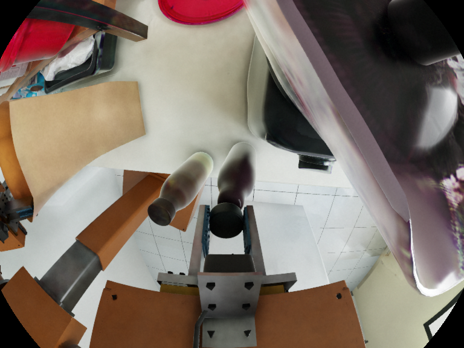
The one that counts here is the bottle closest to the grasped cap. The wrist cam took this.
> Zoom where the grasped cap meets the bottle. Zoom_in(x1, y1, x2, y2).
zoom_in(170, 160, 270, 260)
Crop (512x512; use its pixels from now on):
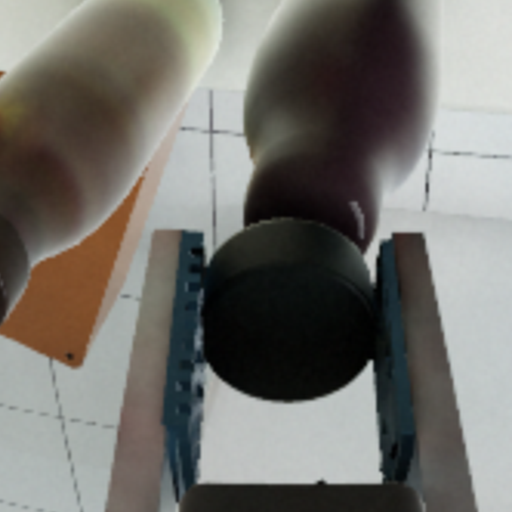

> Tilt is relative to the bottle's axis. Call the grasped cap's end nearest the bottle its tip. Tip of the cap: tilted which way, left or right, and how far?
9° to the left

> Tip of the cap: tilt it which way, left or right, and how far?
9° to the right

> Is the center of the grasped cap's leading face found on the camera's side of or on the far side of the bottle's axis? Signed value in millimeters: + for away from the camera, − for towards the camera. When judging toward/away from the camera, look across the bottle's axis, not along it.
7

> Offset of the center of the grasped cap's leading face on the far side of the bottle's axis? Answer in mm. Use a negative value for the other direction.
7

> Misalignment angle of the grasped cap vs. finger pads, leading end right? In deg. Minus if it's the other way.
0
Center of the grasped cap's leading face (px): [287, 289]
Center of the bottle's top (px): [305, 236]
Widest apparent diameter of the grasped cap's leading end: 169 px
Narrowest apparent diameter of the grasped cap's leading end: 136 px
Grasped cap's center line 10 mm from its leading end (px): [288, 322]
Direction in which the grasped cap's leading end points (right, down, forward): [-0.04, -0.38, 0.92]
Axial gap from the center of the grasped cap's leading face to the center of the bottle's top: 8 mm
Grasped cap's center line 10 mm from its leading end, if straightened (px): [278, 322]
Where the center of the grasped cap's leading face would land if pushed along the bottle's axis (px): [294, 263]
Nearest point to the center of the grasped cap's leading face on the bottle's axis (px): [298, 261]
